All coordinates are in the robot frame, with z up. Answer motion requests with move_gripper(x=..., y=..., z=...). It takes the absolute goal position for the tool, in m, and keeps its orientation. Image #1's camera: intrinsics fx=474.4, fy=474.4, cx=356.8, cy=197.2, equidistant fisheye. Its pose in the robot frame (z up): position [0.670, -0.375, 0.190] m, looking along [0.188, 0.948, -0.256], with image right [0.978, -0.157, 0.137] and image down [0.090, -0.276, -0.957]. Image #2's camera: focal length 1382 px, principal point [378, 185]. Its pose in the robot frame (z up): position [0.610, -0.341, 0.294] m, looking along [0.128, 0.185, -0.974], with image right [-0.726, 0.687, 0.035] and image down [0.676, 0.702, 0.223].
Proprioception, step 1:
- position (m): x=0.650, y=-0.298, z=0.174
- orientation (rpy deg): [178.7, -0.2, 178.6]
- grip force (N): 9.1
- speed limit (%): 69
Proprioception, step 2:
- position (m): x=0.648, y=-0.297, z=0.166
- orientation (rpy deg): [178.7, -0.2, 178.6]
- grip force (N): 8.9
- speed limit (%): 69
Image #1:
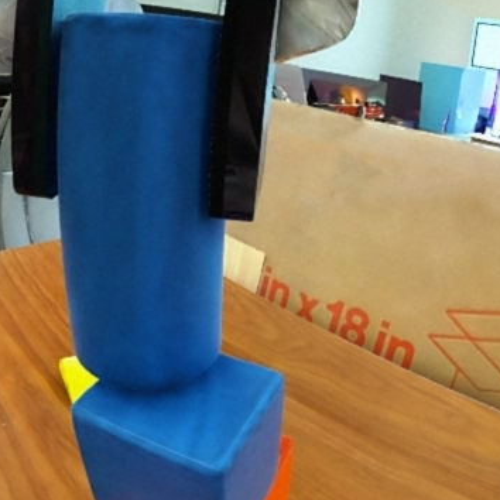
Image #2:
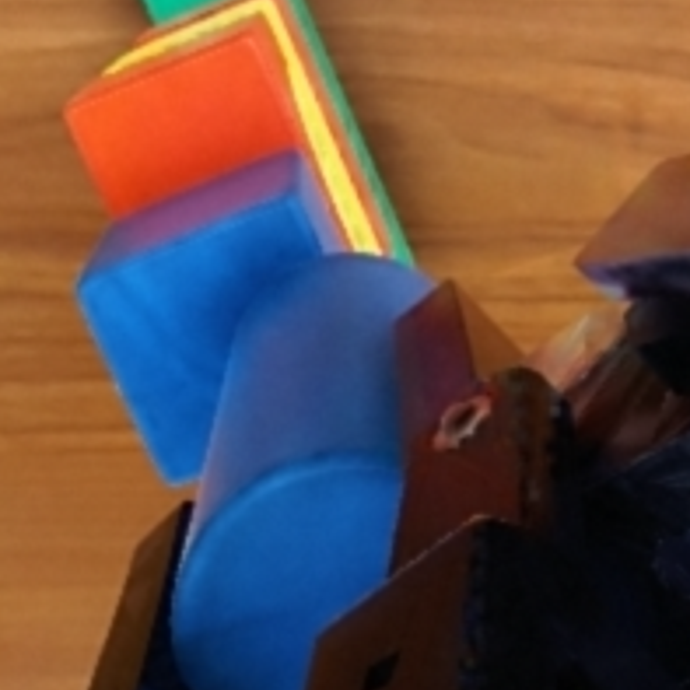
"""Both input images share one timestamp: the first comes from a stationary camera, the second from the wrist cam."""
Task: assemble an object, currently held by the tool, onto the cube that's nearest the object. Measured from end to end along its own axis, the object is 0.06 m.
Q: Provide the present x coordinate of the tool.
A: 0.648 m
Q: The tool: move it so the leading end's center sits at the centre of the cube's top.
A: move_gripper(x=0.657, y=-0.309, z=0.165)
